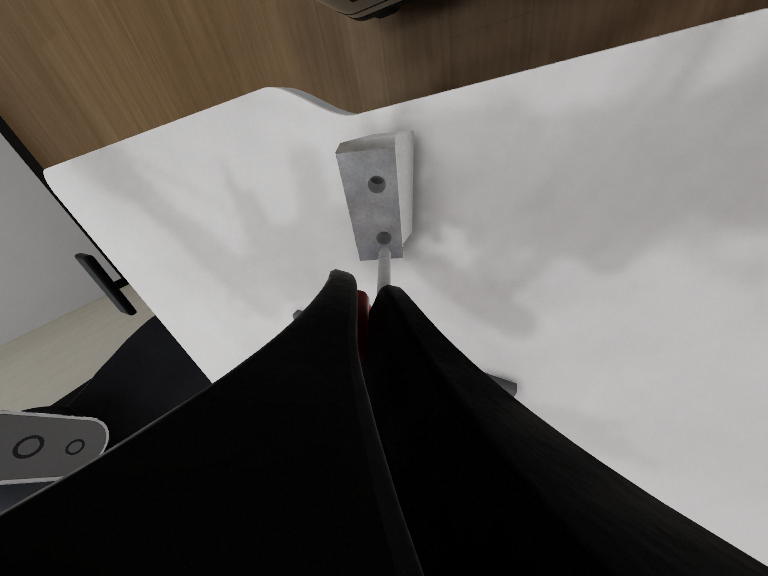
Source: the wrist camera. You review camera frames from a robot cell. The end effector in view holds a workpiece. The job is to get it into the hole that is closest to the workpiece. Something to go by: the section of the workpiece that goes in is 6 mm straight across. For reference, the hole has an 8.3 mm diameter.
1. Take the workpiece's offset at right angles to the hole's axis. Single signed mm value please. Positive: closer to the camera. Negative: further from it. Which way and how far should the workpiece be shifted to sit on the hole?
-2

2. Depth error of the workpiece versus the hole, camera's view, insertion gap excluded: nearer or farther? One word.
nearer

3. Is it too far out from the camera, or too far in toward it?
Too far in toward the camera, 2 mm.

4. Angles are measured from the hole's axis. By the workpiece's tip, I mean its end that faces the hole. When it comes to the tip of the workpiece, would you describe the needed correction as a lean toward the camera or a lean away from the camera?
Away
